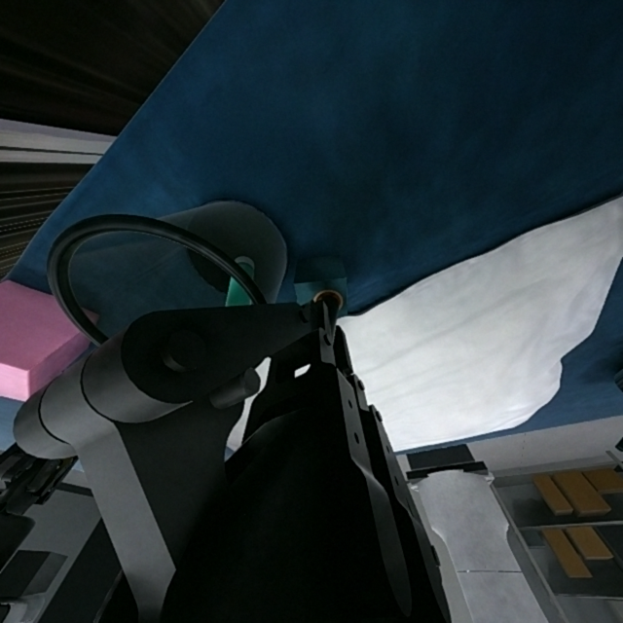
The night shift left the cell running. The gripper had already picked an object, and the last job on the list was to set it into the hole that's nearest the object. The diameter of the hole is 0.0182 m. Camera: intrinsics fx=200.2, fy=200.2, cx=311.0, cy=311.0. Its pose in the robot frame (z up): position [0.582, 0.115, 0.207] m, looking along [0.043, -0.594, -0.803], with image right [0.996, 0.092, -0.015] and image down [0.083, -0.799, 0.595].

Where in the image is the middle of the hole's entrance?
x=328, y=302
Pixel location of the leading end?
x=328, y=304
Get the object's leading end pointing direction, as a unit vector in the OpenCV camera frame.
[0.19, -0.58, 0.79]
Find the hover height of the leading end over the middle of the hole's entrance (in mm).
2
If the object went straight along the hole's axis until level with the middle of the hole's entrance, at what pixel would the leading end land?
x=328, y=303
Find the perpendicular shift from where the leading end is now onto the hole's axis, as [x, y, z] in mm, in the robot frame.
[-0.2, 0.5, 0.0]
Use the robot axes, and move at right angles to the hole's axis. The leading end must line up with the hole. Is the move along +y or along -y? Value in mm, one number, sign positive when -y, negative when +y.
0
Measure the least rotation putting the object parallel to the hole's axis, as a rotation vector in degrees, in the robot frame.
[-1, 10, 0]
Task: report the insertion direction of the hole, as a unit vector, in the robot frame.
[0.00, 0.00, -1.00]
